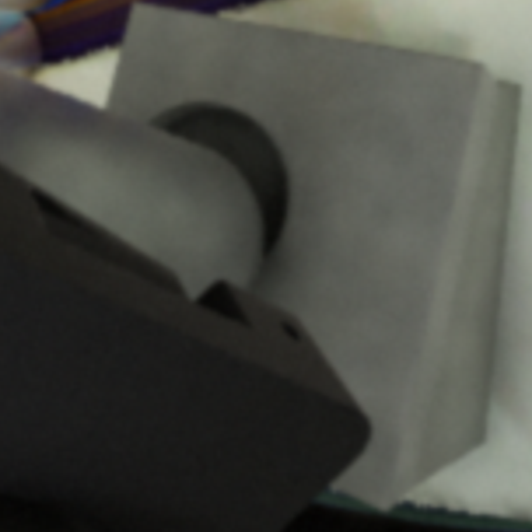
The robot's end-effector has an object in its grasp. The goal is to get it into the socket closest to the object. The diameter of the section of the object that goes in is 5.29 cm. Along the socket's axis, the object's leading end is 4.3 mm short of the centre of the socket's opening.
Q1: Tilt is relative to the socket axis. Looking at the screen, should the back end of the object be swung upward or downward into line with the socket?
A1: downward
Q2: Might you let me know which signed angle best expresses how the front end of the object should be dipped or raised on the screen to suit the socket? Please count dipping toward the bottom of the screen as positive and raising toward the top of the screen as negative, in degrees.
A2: -2°
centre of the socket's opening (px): (198, 190)
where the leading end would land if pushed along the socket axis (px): (187, 235)
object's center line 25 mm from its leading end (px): (136, 225)
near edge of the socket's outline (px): (288, 205)
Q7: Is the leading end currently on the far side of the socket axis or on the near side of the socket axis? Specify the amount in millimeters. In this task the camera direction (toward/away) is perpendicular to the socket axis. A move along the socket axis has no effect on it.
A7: 1.7 mm to the far side
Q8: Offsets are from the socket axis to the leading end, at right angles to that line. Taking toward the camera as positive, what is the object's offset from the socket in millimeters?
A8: -1.7 mm
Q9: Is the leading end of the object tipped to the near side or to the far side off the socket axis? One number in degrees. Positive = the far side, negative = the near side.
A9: -7
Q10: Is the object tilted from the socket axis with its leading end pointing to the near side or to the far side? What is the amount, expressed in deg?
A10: 7° to the near side
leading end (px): (181, 235)
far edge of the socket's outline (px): (118, 177)
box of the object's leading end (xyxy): [107, 146, 265, 329]
